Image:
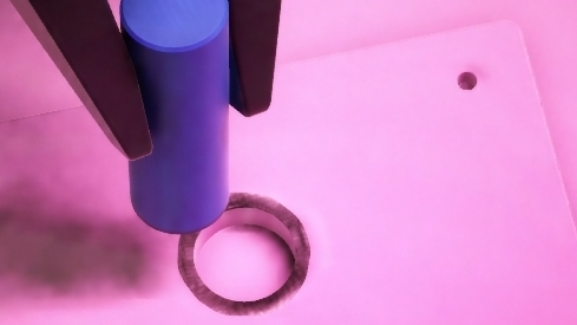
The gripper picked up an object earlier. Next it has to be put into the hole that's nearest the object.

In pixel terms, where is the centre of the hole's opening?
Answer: (244, 253)

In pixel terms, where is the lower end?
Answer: (179, 194)

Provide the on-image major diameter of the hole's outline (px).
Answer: 103

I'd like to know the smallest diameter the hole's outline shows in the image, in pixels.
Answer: 95

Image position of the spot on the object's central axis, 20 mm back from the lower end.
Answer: (177, 122)

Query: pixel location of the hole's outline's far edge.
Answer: (240, 206)

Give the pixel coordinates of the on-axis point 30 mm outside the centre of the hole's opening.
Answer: (240, 183)

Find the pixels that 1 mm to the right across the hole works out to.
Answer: 6.0

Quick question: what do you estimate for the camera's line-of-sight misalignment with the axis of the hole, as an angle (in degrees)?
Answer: 21

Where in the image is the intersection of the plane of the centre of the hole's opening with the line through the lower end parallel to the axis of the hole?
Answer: (185, 241)

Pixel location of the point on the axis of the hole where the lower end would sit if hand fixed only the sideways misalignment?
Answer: (241, 207)

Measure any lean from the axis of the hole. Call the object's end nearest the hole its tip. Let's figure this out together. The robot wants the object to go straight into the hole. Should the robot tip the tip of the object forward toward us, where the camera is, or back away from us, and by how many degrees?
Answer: Back away from us, 11 degrees.

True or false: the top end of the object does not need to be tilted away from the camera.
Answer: True

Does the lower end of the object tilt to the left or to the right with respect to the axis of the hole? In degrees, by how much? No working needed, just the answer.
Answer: 2 degrees left

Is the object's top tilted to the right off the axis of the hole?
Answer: yes

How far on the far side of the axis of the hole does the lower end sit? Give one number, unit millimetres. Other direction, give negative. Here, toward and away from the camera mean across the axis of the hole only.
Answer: 3.2

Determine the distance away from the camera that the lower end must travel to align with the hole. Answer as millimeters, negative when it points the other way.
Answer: -3.2
